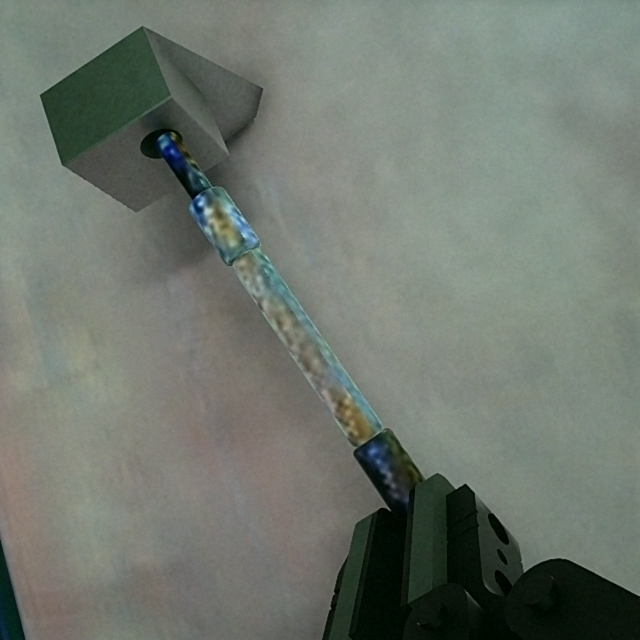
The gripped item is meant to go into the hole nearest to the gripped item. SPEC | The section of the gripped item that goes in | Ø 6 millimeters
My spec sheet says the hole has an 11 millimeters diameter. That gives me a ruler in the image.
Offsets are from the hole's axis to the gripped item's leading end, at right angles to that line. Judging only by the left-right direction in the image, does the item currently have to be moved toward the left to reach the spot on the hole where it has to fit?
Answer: Yes
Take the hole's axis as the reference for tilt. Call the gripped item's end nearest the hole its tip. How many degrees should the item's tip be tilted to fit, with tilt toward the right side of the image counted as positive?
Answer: 11.9°
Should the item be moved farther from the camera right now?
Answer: Yes
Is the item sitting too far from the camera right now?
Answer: No
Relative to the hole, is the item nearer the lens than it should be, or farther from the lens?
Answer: Nearer
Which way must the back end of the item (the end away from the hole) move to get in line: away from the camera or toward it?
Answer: Toward it
